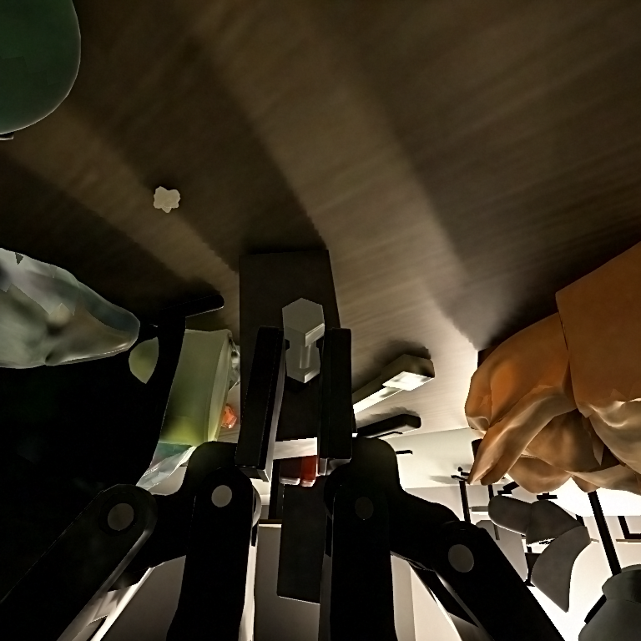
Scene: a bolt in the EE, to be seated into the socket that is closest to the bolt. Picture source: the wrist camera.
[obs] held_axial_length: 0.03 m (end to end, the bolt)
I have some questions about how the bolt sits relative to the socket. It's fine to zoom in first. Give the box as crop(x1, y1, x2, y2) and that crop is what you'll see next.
crop(220, 310, 370, 460)
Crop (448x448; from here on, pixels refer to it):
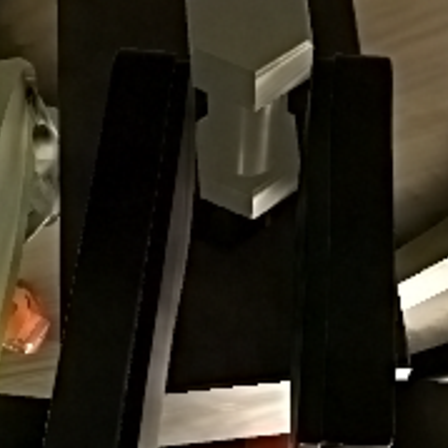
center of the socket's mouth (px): x=223, y=202
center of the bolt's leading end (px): x=247, y=169
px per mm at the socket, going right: 8.3
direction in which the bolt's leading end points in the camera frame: [-0.04, 0.54, 0.84]
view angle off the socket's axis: 21 degrees

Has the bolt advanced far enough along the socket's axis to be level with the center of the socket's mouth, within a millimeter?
no
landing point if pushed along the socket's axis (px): x=247, y=227
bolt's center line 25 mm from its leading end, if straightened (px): x=246, y=57

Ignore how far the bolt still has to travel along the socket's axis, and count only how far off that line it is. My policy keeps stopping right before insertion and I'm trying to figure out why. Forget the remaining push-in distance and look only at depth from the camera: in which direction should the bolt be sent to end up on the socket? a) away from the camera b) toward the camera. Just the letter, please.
a

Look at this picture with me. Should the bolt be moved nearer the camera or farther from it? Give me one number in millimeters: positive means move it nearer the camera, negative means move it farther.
-3 mm

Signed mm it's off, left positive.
-3 mm

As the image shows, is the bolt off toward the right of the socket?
Yes

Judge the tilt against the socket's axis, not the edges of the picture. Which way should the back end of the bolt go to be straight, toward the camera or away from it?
Toward the camera, by 2°.

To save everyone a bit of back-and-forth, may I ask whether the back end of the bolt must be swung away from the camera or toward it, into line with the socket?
Toward
